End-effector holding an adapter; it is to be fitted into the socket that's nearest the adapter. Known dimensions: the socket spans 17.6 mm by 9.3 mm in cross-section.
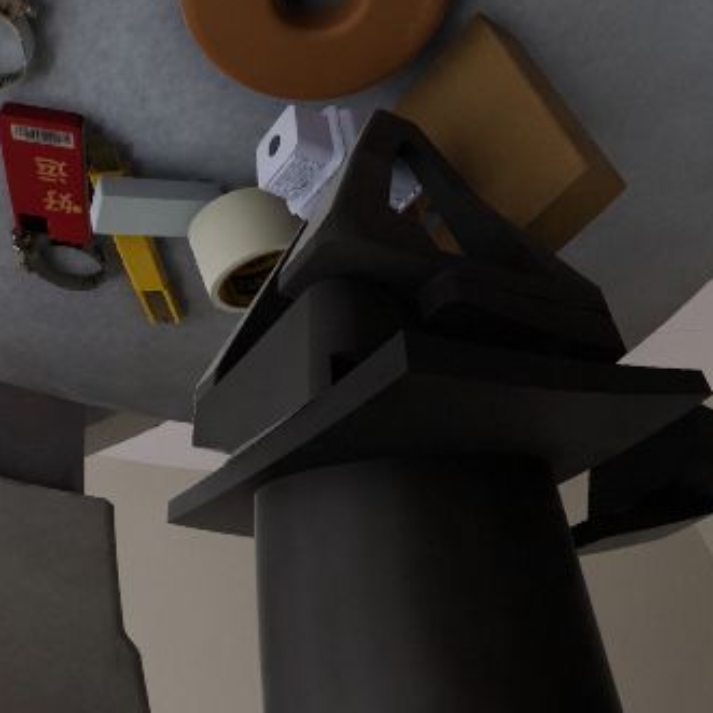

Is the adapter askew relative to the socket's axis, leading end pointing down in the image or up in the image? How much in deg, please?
up, 3°

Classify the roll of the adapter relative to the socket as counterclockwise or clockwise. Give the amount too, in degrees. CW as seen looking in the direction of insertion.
clockwise, 4°

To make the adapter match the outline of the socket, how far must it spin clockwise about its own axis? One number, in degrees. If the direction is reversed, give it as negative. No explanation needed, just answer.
-4

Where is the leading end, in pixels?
[428, 198]

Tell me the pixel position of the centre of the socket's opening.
[444, 203]

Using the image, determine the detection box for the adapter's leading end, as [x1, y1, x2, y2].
[412, 176, 446, 219]

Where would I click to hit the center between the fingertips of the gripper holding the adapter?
[366, 161]

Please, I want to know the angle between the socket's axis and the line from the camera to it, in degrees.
49°

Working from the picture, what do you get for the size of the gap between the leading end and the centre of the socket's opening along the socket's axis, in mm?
6 mm

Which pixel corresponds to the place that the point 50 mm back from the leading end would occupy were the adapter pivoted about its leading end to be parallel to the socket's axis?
[293, 144]

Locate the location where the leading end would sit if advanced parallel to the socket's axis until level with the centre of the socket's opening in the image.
[443, 203]

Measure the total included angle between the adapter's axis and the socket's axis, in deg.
3°
